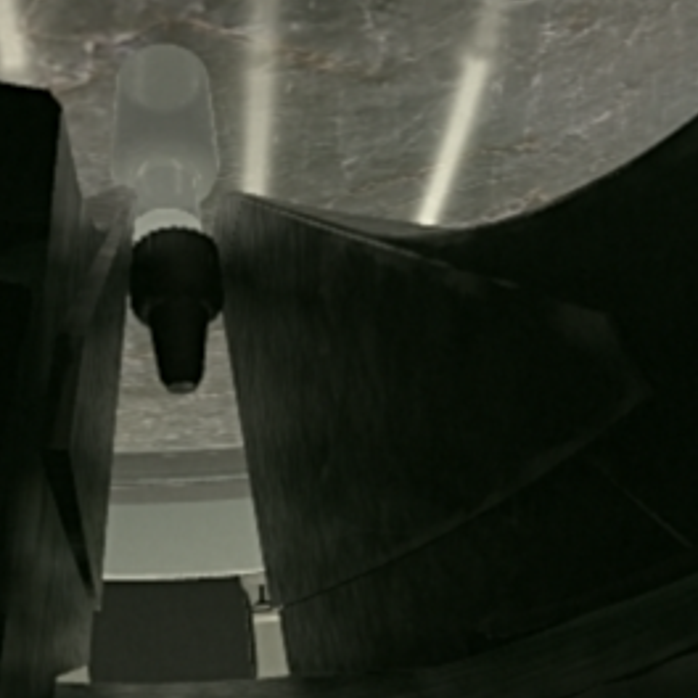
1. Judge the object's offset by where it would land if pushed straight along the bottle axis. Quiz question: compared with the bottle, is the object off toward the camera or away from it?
Away from it

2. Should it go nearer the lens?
Yes

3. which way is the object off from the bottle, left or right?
right

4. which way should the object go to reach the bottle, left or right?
left

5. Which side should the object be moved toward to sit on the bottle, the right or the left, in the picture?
left
